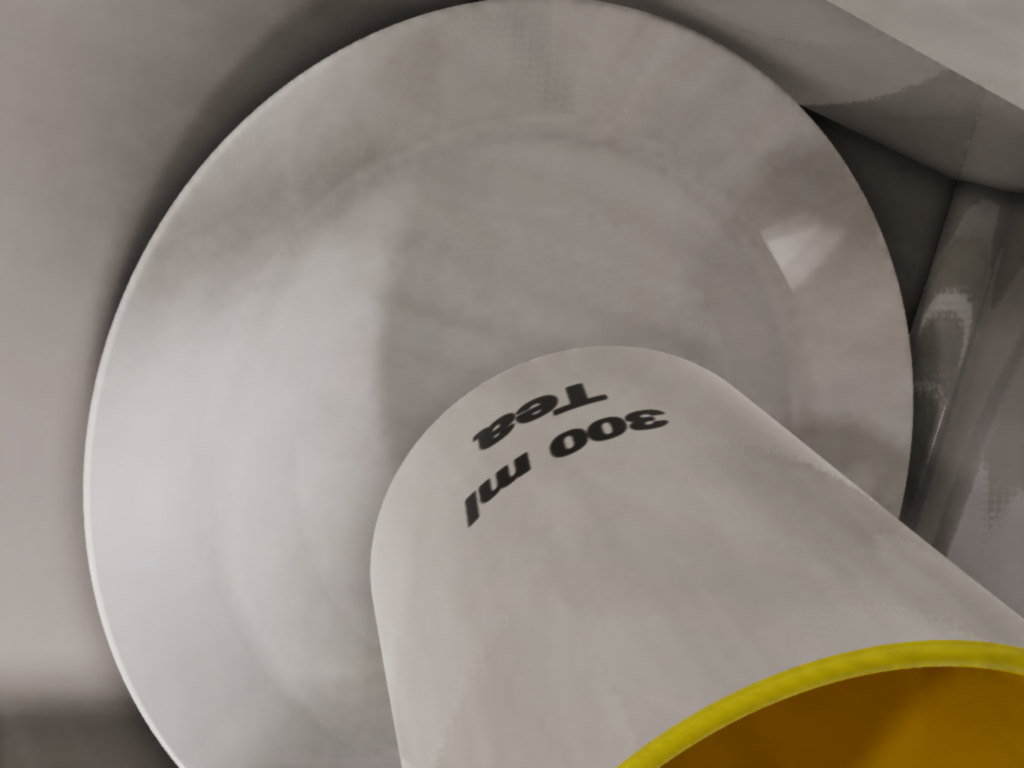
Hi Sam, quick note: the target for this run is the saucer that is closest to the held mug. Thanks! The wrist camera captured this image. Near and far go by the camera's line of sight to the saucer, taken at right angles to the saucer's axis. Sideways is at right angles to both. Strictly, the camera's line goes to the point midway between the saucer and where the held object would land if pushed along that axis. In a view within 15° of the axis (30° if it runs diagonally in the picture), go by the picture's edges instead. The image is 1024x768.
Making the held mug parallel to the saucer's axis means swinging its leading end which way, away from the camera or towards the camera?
Towards

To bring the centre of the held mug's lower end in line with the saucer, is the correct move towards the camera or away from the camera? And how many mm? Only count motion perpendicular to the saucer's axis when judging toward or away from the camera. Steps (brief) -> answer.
Leading end at (586, 548), saucer at (570, 467)
Gap along the axis ≈ 26.6 mm
Pushed straight in, it lands at (525, 510)
Its miss has a component of 18.5 px towards the camera
Scale that way ≈ 4.17 px/mm
Offset = 18.5 / 4.17 = 4.4 mm
Answer: Away, 4.4 mm

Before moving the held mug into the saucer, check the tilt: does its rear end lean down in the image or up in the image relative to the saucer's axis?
Down
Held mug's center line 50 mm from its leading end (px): (686, 717)
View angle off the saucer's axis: 31°
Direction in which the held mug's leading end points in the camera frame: [-0.22, -0.34, 0.92]
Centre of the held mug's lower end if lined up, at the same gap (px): (635, 500)
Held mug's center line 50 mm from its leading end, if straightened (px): (752, 652)
